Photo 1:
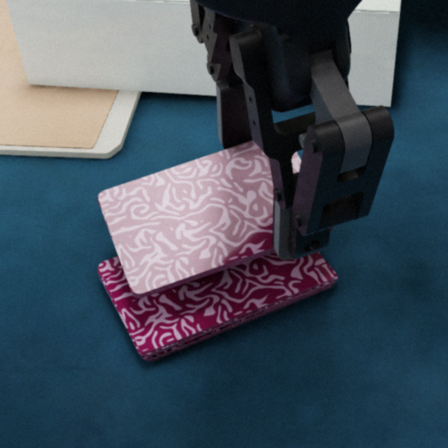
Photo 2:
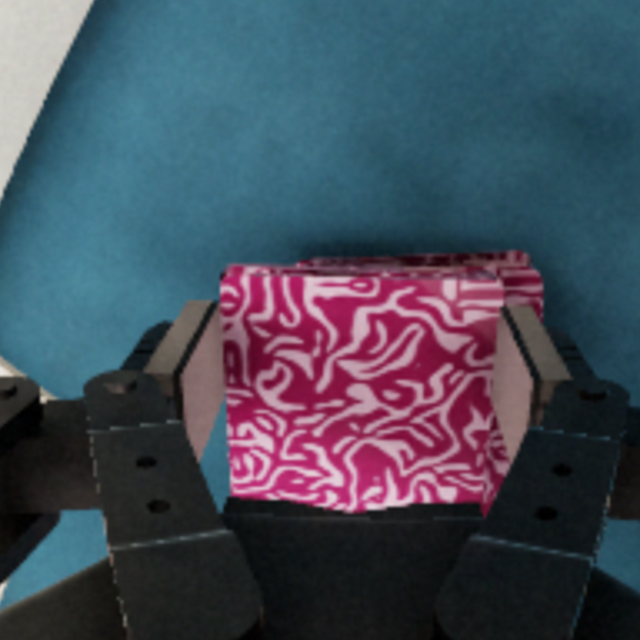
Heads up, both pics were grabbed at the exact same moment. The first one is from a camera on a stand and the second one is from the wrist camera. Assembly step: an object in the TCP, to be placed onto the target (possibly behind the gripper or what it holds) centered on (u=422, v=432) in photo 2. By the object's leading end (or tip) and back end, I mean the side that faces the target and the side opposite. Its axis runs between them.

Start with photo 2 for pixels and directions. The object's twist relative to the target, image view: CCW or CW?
CW
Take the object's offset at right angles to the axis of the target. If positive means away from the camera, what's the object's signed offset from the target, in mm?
-4.1 mm
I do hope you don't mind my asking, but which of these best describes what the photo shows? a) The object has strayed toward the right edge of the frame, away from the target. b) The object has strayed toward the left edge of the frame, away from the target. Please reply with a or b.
b
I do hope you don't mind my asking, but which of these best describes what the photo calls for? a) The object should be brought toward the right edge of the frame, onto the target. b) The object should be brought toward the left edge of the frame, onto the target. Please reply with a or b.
a
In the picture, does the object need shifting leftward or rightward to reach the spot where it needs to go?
It needs shifting rightward.
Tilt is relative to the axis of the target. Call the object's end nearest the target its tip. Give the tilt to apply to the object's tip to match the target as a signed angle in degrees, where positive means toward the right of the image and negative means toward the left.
+10°
